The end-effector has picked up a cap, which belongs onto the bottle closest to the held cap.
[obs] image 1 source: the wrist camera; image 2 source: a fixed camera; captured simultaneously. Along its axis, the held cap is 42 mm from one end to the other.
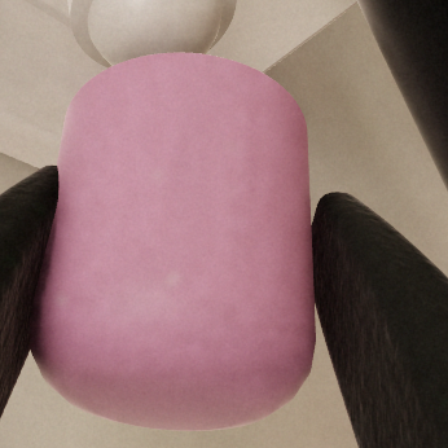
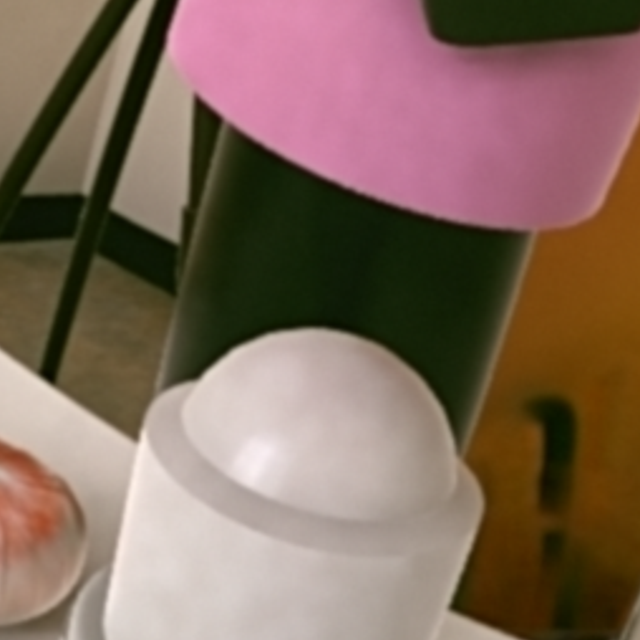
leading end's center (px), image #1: [183, 140]
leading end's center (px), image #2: [388, 108]
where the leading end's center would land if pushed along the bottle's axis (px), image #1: [162, 46]
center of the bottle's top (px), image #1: [164, 57]
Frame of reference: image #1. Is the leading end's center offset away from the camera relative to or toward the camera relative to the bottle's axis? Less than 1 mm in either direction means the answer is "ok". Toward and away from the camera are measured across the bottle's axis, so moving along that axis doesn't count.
toward
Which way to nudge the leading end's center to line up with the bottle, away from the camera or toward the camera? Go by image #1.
away
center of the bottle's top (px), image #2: [349, 344]
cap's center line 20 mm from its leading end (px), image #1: [176, 254]
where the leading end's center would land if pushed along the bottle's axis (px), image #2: [321, 342]
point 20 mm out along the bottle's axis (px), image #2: [414, 120]
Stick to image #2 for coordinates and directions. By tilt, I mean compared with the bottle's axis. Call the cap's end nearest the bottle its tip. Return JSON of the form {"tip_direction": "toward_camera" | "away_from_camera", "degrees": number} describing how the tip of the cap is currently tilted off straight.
{"tip_direction": "away_from_camera", "degrees": 12}
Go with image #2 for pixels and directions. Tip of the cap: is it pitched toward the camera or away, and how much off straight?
Away, 12°
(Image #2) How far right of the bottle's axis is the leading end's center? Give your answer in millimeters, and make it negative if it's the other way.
-2.2
